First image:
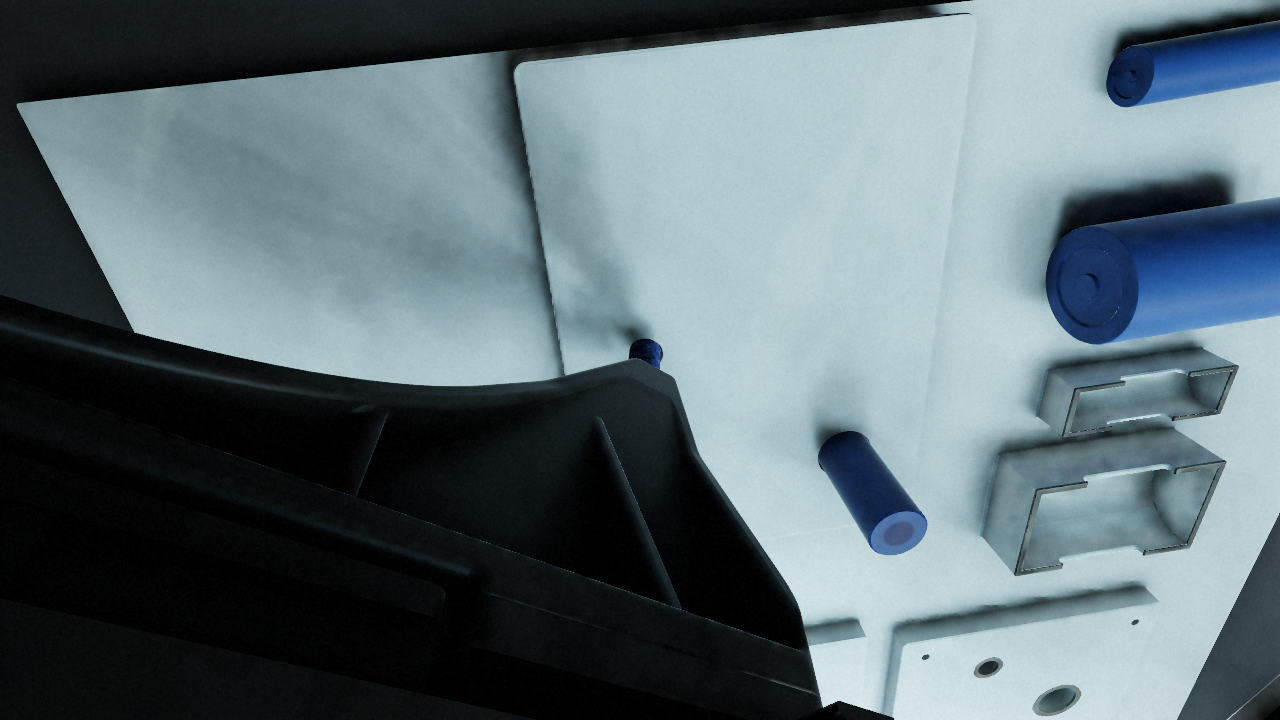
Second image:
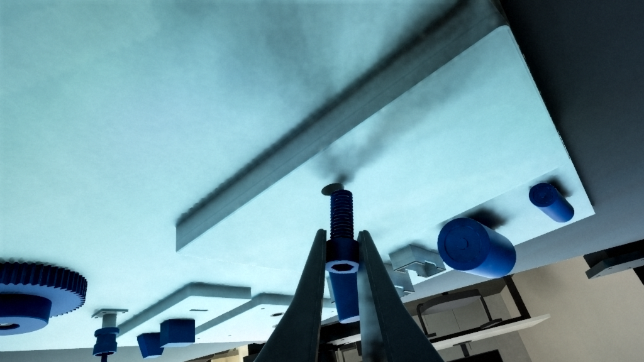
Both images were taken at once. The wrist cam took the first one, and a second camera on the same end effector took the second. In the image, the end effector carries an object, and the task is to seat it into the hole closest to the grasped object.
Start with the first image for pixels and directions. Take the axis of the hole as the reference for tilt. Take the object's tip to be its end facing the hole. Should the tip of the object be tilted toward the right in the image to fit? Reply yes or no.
no
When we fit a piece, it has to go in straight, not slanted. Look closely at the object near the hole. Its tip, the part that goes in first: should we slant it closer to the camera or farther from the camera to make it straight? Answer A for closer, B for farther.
B
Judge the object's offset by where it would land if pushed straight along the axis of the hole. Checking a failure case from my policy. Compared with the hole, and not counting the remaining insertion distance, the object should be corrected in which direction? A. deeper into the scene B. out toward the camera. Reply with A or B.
A
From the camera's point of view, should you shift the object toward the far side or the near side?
The far side
